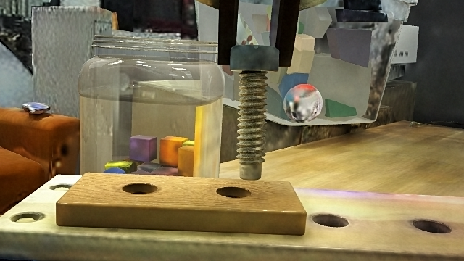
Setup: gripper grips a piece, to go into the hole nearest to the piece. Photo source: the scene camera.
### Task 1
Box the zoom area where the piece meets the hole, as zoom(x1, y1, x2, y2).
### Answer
zoom(150, 70, 330, 250)
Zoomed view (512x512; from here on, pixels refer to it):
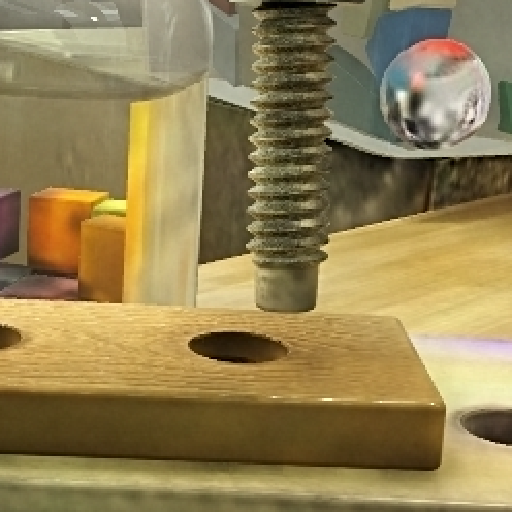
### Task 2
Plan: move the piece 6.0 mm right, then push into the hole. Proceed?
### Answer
Not yet. That move goes the wrong way. Tilt the piece's rear end 5 deg closer to the camera, pivoting on its leading end. Move the piece 6.0 mm left. Then guide it straight in.
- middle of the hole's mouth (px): [239, 346]
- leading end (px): [285, 308]
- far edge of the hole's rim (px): [240, 332]
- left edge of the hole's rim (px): [189, 343]
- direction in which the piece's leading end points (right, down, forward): [-0.03, 1.00, 0.09]
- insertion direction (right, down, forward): [-0.06, 0.98, 0.18]
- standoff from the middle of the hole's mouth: 5.6 mm
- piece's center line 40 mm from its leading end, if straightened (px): [304, 15]
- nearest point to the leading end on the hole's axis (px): [241, 307]
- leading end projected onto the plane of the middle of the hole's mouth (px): [282, 348]
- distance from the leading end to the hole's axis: 6.1 mm
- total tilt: 5 deg
